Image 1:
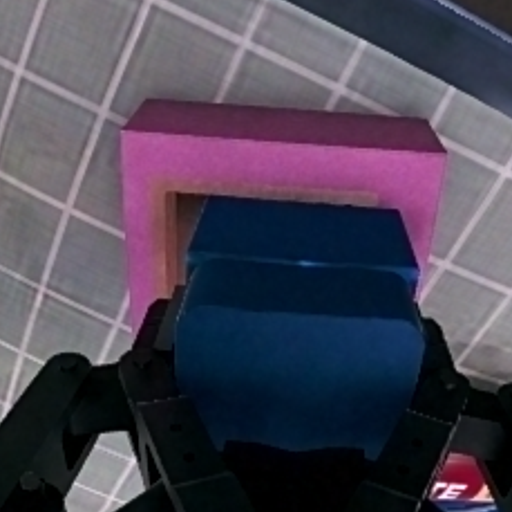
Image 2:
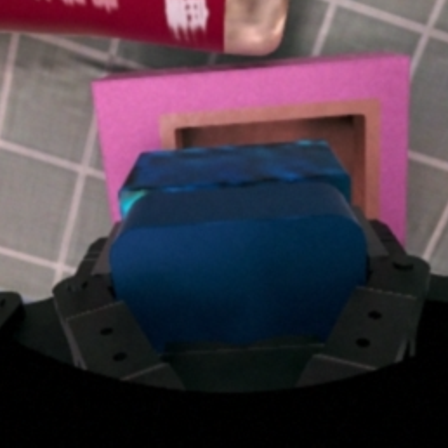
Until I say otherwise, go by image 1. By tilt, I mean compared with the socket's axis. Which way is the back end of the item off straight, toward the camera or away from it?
Toward the camera, by 3°.
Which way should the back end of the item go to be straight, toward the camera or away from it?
Away from the camera, by 3°.
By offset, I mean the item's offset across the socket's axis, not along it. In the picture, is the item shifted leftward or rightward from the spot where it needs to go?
It's shifted rightward.
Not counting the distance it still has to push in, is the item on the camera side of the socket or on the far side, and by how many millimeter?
On the camera side, 4 mm.
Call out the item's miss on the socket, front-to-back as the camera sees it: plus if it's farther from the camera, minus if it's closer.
-4 mm
